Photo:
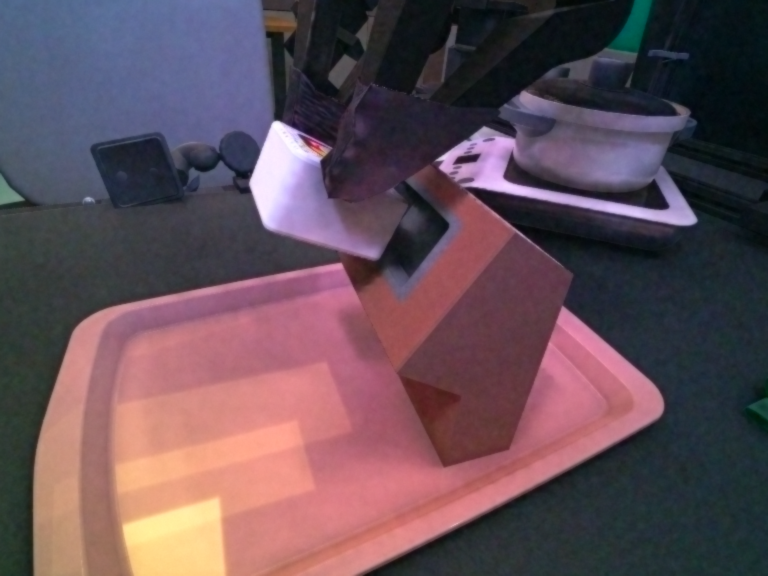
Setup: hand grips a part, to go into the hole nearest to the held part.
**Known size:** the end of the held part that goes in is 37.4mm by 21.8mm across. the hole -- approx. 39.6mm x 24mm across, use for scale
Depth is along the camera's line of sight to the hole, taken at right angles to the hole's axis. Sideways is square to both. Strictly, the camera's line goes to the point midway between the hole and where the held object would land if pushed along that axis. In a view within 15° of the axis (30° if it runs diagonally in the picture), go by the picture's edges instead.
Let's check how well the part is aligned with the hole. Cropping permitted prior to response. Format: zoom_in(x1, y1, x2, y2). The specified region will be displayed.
zoom_in(190, 0, 520, 330)
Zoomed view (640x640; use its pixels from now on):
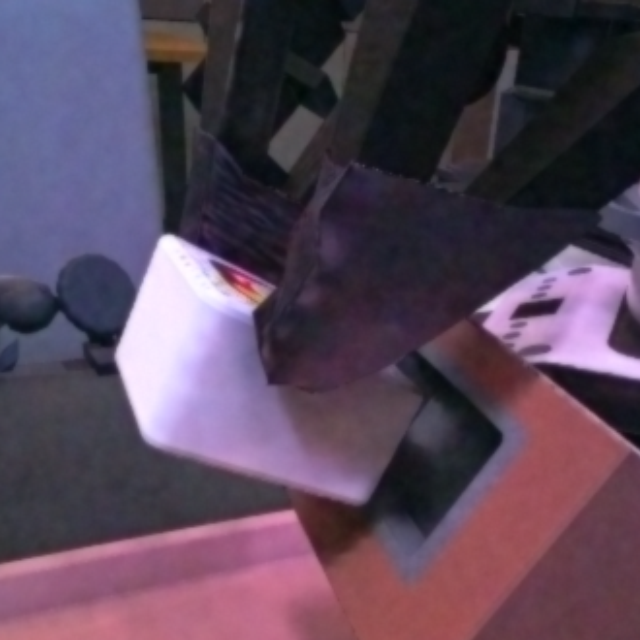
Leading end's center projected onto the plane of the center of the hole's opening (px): (386, 426)
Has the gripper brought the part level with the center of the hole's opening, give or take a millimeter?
No
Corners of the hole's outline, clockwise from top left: (411, 342), (506, 437), (409, 561), (336, 447)
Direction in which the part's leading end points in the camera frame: [0.82, 0.24, 0.53]
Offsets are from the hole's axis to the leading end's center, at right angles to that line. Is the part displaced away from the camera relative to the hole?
Yes
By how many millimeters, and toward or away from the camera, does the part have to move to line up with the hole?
10 mm toward the camera.
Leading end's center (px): (361, 411)
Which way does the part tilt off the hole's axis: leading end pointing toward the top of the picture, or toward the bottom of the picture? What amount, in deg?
Up, 8.4 degrees
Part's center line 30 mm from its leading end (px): (201, 347)
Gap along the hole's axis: 6 mm
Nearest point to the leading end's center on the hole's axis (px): (384, 427)
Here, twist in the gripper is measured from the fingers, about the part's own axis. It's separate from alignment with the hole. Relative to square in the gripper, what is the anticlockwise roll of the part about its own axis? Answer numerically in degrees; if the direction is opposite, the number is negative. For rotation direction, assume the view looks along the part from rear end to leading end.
-6.7
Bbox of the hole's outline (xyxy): [336, 342, 506, 561]
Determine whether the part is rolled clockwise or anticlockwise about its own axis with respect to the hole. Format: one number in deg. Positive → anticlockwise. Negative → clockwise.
2.0
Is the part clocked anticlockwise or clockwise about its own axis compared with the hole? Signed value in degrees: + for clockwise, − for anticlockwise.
-2.0
